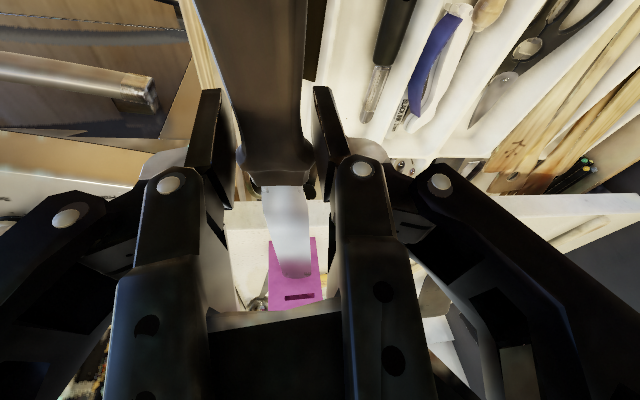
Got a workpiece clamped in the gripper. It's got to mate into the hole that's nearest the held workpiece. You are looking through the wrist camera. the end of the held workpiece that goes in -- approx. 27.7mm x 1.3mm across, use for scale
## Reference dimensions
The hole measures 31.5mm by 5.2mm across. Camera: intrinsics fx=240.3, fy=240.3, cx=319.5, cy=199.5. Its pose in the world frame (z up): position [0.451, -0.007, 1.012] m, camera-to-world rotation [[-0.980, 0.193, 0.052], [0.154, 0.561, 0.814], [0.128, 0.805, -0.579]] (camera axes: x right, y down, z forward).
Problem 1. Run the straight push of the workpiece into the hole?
No. Turn the workpiece 4 degrees counterclockwise, as seen from its rear end. Move the workpiece 0.0130 m to the near side. Then slide it straight in.
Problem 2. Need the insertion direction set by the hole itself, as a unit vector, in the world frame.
[0.21, 0.98, 0.00]
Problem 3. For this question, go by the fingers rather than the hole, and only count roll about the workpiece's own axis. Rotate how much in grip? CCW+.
+6°
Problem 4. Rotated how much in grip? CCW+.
-6°
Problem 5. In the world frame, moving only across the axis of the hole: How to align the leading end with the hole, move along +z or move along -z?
+z
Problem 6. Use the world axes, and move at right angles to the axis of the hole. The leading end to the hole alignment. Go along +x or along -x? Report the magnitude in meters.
0.0008 m -x
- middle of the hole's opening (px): (299, 296)
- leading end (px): (297, 278)
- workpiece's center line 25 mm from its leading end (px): (296, 269)
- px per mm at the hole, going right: 1.0
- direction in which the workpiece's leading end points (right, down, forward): [-0.03, 0.59, 0.81]
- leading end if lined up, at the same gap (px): (299, 291)
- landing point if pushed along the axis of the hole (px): (298, 284)
